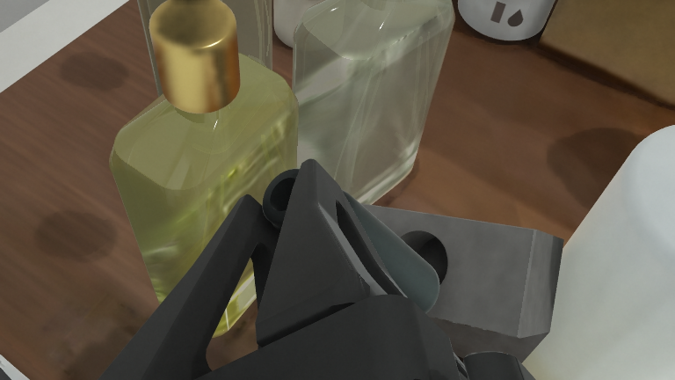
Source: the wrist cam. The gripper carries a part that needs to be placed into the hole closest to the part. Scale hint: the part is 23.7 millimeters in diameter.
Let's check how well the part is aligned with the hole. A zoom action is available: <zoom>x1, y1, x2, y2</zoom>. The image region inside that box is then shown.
<zoom>320, 160, 540, 380</zoom>
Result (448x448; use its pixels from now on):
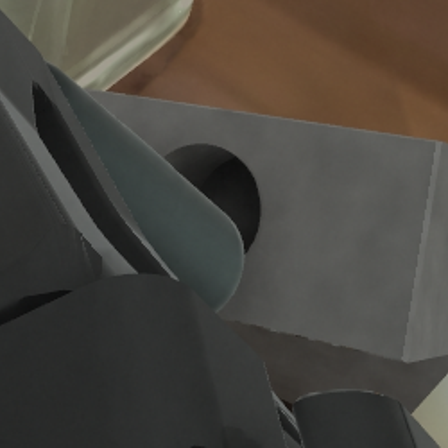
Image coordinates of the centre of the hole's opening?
(198, 209)
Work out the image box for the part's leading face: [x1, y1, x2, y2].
[130, 207, 247, 330]
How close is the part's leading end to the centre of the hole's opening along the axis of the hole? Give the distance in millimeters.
13 mm
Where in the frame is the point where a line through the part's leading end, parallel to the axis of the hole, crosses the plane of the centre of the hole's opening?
(215, 267)
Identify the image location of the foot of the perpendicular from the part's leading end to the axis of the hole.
(170, 206)
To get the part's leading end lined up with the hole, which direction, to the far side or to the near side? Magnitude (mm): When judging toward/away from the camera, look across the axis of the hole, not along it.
far side, 4 mm
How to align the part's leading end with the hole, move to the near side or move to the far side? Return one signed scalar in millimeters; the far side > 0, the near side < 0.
4
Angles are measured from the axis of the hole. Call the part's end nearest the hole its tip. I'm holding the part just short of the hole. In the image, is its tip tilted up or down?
Down
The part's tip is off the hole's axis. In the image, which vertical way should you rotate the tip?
Up
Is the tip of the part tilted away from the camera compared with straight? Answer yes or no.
no
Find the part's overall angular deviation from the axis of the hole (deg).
19 degrees
